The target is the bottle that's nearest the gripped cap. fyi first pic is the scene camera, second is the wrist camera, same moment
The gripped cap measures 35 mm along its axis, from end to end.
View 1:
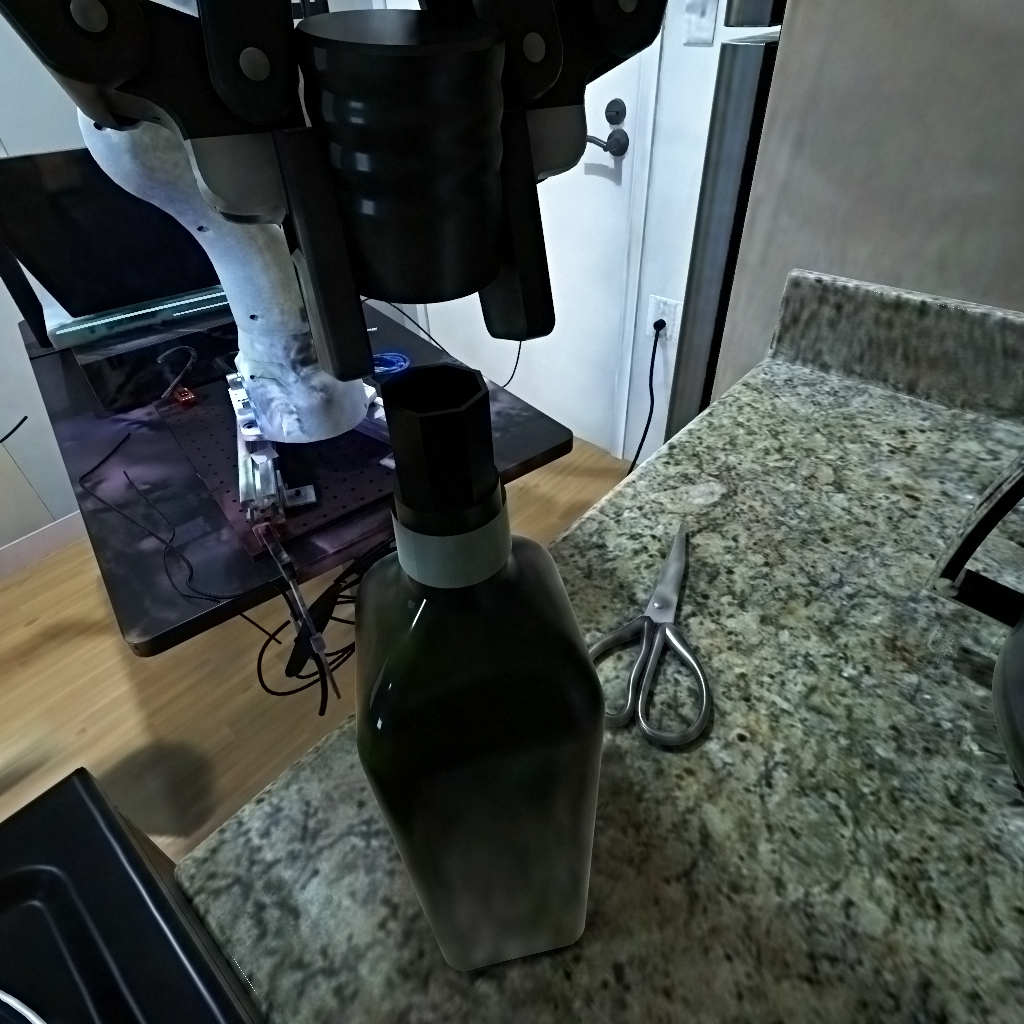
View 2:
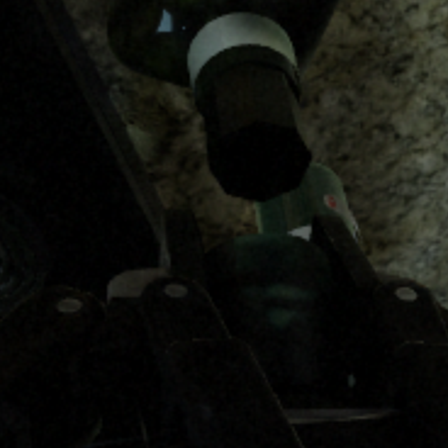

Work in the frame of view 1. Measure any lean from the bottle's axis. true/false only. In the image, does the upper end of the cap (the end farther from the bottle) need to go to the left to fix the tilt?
true

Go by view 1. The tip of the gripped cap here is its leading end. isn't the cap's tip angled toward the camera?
no

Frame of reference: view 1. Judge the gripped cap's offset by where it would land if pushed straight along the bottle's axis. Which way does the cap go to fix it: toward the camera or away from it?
Away from the camera, 7.9 mm.

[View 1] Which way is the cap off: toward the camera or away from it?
Toward the camera, 7.9 mm.
